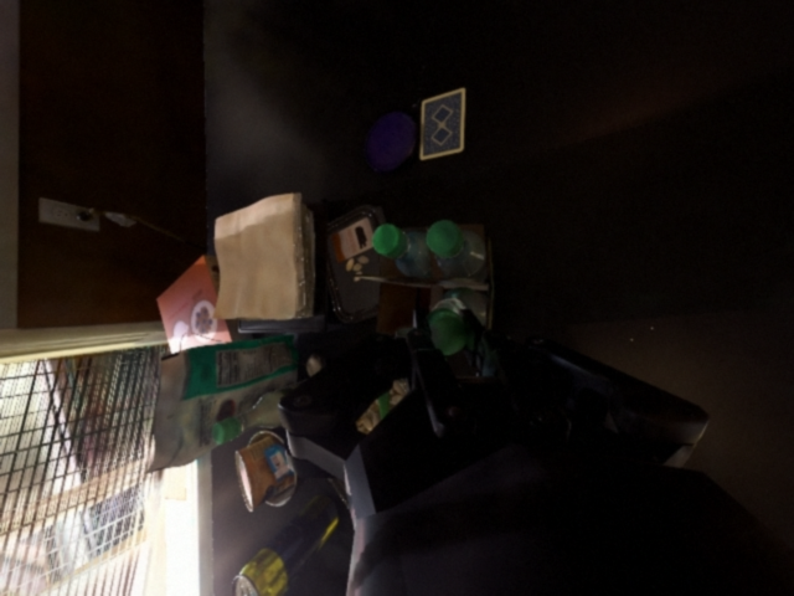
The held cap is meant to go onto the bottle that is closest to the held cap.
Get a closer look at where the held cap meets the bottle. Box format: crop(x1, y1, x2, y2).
crop(370, 260, 500, 390)
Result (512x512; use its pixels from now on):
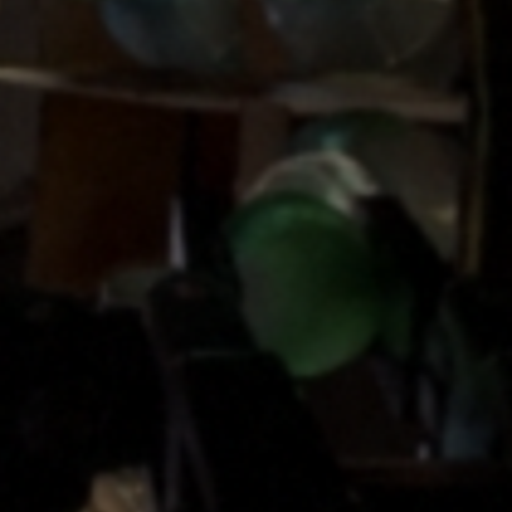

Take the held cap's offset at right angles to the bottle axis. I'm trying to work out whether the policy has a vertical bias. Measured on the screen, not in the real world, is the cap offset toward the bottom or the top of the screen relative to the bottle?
Bottom

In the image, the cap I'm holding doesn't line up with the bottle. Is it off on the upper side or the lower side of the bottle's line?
lower

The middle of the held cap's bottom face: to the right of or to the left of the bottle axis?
Right

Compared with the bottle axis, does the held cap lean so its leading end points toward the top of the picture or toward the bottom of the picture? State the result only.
Up

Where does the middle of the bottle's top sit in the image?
[294, 216]

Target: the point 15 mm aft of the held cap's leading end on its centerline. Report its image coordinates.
[300, 293]

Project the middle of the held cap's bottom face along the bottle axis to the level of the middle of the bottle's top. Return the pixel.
[307, 252]
